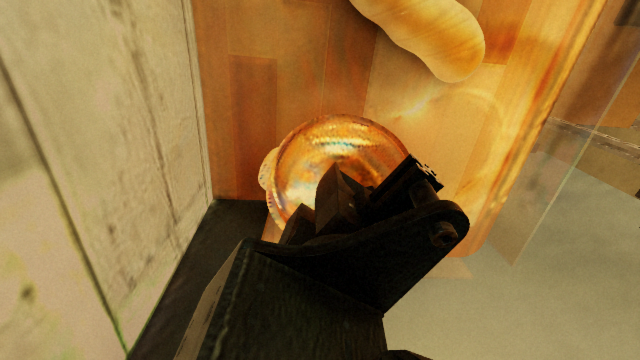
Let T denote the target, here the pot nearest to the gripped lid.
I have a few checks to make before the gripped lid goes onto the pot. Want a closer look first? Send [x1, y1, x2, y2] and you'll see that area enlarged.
[210, 0, 500, 290]
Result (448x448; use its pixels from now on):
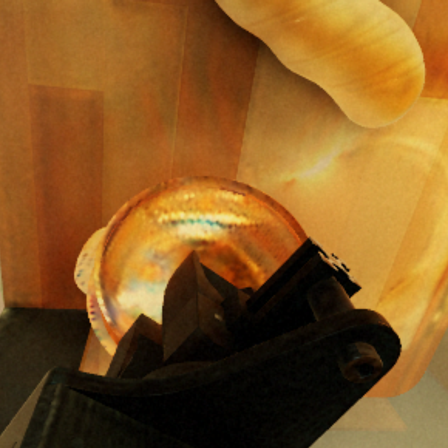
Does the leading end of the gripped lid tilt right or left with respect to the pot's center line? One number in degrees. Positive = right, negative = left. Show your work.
Leading end at (201, 288)
10 mm back along its center line: (198, 300)
If it were straight, that would be at (205, 302)
The difference has a component of 6.0 px left
At about 2.82 px/mm, that's 6.0 / 2.82 = 2.1 mm
Its rear end leans asin(2.1 / 10) = 12° that way, so its leading end points right
Final answer: +12
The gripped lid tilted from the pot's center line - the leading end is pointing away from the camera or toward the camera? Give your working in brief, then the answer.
Leading end at (201, 288)
10 mm back along its center line: (198, 300)
If it were straight, that would be at (205, 302)
The difference has a component of 2.8 px toward the camera
At about 2.35 px/mm, that's 2.8 / 2.35 = 1.2 mm
Its rear end leans asin(1.2 / 10) = 7° that way, so its leading end points away from the camera
Final answer: away
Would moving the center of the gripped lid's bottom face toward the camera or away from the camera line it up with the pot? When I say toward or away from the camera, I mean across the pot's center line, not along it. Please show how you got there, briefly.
Leading end at (201, 288), pot at (194, 303)
Gap along the axis ≈ 13.4 mm
Pushed straight on, it lands at (197, 271)
Its miss has a component of 30.9 px toward the camera
Scale that way ≈ 2.06 px/mm
Offset = 30.9 / 2.06 = 15.0 mm
Final answer: away
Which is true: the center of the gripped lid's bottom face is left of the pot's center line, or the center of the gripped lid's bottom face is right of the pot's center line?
right
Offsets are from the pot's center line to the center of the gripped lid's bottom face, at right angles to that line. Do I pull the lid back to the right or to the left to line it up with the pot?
left
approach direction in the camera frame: [-0.07, -0.49, 0.87]
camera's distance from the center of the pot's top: 17.6 cm
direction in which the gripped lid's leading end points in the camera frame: [0.17, -0.42, 0.89]
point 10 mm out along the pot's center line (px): (197, 317)
